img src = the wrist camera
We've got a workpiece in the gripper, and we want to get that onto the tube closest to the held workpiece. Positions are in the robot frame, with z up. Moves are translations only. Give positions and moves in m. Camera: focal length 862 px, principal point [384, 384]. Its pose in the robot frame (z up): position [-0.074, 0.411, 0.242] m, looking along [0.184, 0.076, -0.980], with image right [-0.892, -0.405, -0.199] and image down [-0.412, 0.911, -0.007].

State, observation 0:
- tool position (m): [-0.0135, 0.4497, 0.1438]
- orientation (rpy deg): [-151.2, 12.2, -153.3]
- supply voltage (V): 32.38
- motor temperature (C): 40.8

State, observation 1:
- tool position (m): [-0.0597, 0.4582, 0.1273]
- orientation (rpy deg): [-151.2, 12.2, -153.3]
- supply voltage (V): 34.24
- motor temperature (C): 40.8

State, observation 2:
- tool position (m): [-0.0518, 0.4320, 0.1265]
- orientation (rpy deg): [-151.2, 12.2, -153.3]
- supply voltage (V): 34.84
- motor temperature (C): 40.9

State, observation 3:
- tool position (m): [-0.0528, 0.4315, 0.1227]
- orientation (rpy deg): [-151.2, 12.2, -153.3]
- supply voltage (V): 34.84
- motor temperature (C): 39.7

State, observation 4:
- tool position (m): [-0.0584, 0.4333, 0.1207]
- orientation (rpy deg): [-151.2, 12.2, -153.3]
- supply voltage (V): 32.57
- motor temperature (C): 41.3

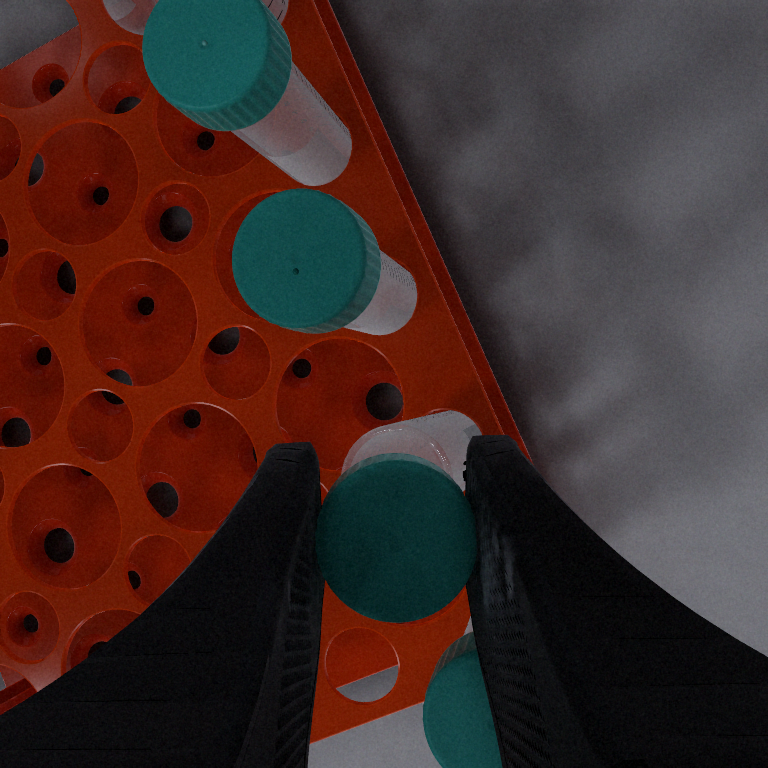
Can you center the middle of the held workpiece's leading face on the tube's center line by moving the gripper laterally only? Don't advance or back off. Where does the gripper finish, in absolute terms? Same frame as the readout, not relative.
[-0.0551, 0.4280, 0.1207]
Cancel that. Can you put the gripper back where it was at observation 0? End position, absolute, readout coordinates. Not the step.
[-0.0135, 0.4497, 0.1438]
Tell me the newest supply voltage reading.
32.57 V
